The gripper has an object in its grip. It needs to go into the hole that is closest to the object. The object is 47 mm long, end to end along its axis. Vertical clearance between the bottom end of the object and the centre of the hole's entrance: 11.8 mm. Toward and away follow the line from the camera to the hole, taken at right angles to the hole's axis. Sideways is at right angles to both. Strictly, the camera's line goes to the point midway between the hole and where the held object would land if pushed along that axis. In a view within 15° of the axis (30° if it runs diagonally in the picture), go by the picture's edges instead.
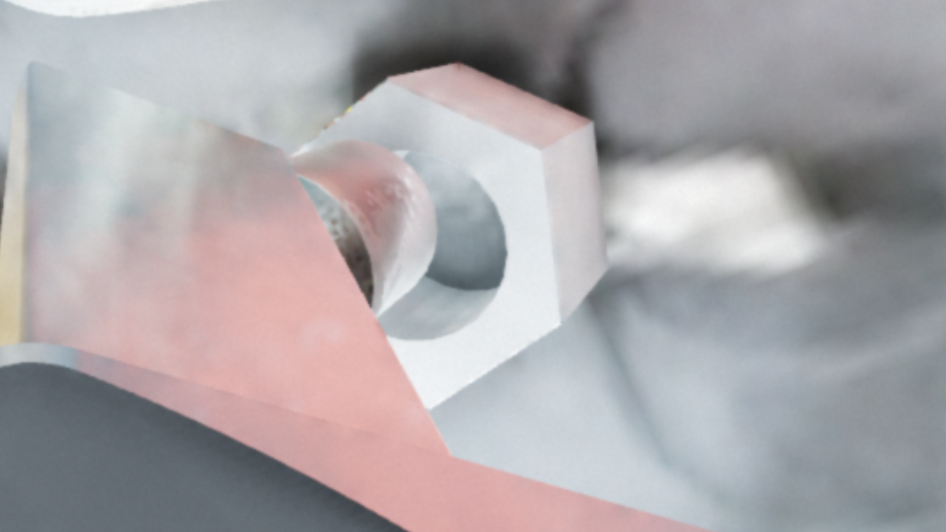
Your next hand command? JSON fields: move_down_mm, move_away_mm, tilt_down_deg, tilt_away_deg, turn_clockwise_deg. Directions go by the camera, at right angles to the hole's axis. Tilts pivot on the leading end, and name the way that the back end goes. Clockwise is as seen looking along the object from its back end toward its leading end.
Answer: {"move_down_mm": 5.4, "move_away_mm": 0.2, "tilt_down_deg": -1, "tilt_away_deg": -2, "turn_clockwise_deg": 0}
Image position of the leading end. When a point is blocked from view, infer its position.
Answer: [353, 224]
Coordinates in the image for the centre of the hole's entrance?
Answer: [407, 247]
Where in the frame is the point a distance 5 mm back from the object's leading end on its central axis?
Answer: [336, 233]
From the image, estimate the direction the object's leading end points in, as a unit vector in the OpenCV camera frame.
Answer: [0.40, -0.20, 0.90]
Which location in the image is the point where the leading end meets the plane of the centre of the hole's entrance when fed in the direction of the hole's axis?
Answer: [387, 207]
